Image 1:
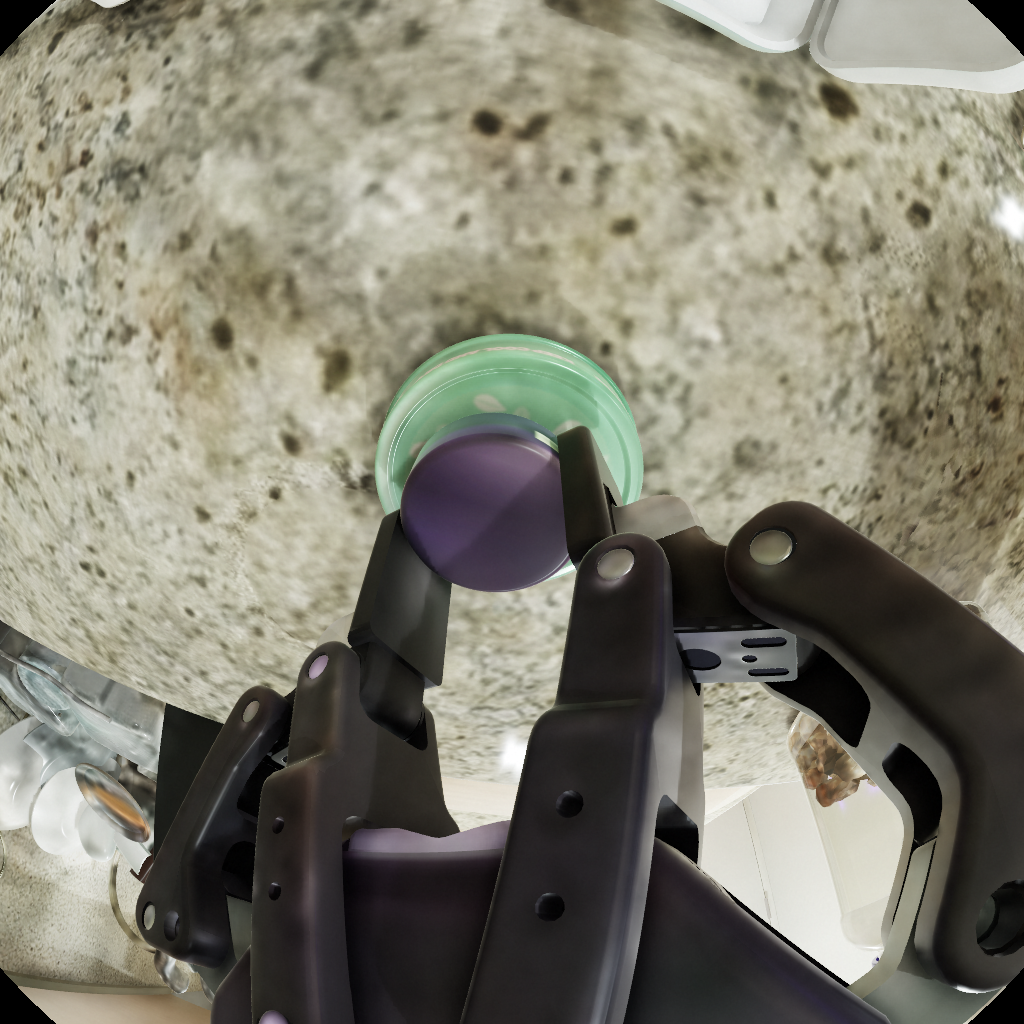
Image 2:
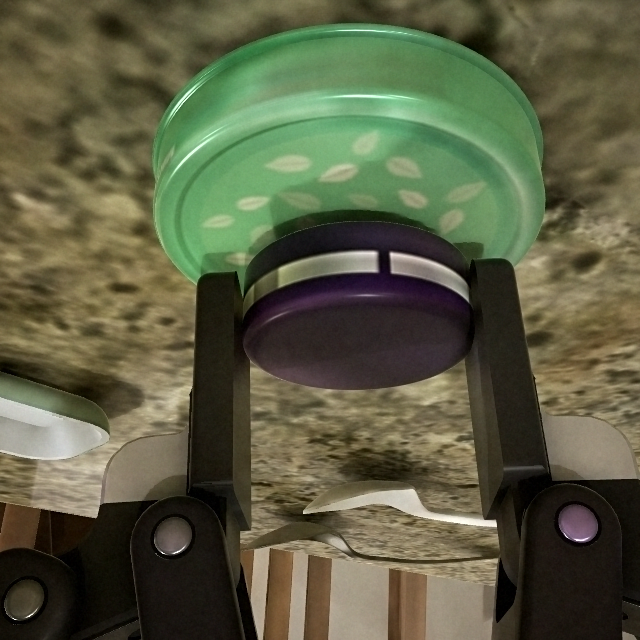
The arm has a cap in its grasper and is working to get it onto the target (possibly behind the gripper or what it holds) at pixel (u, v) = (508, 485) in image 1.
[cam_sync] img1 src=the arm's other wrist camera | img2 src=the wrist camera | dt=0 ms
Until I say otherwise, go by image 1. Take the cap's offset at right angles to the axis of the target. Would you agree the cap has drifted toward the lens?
Yes
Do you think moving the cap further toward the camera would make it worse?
Yes
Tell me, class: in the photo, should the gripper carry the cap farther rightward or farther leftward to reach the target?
It should carry it farther rightward.
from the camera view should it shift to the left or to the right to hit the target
to the right
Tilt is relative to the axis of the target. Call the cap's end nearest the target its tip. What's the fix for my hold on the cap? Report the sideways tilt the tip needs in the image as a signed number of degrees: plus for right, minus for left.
-2°
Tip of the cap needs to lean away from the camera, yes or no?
No
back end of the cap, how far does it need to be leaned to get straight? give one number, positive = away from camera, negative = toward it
+2°
